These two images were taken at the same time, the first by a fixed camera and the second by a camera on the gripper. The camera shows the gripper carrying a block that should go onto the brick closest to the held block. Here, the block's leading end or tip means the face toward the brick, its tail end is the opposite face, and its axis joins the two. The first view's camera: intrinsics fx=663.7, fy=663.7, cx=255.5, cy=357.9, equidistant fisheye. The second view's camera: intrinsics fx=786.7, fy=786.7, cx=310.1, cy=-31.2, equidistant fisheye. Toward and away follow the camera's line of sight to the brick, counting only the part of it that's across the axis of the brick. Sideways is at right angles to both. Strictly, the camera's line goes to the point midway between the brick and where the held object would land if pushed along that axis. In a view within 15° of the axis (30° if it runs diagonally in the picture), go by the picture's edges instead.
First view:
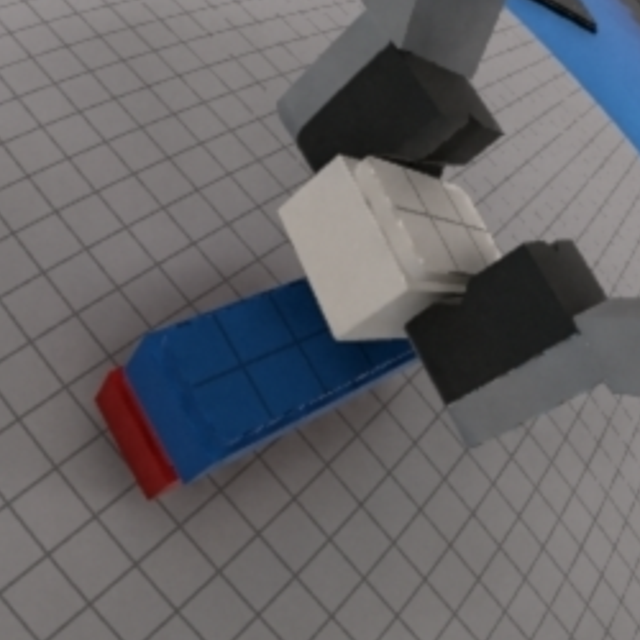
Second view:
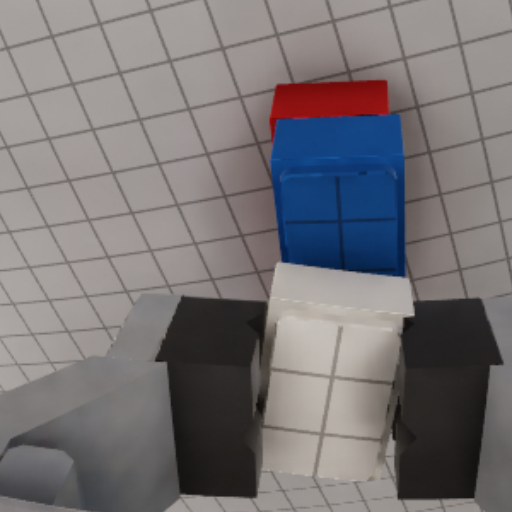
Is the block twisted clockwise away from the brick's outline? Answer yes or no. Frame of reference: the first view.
Yes
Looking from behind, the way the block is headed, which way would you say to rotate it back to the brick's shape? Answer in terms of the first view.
Counterclockwise.
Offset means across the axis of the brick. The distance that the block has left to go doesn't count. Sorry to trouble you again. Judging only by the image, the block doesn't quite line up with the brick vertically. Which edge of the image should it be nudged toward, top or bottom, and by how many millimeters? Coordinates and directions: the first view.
Bottom, 1.7 mm
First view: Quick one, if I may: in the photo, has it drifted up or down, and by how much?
Up, 1.7 mm
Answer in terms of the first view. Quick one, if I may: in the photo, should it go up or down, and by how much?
Down, 1.7 mm
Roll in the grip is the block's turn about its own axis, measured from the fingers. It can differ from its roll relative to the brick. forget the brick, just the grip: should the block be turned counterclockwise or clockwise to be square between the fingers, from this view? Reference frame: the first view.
counterclockwise
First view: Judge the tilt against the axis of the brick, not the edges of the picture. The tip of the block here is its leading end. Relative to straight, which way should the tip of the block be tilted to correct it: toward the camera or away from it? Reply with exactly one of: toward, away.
away
